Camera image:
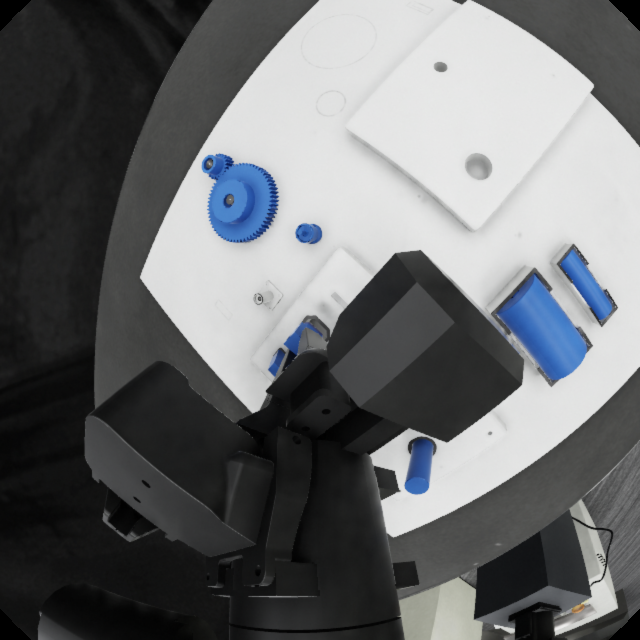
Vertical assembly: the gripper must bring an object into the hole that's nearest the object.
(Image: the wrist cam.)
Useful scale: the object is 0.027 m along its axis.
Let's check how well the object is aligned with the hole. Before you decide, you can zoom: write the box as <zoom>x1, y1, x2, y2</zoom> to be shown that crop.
<zoom>280, 280, 380, 380</zoom>
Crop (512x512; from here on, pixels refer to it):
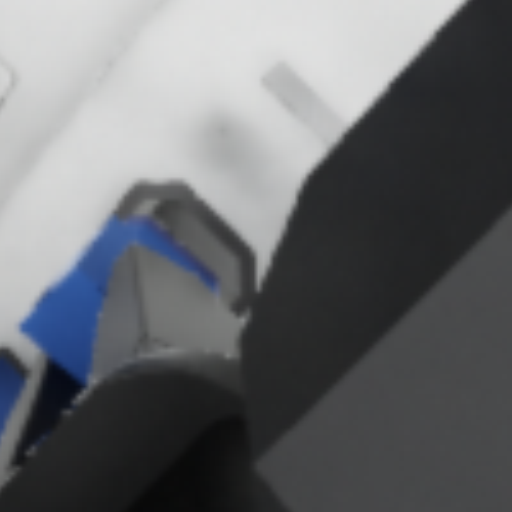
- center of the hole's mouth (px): (186, 253)
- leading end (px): (165, 266)
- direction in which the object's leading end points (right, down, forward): [0.22, -0.36, 0.90]
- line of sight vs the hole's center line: 27 deg
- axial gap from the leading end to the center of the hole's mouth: 3.5 mm
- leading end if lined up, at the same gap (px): (176, 260)
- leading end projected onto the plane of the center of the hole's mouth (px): (176, 259)

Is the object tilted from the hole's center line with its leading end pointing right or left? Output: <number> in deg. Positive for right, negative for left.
-9

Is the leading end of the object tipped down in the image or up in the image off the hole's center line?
up

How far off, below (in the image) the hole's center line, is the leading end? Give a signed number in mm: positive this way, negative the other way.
1.0
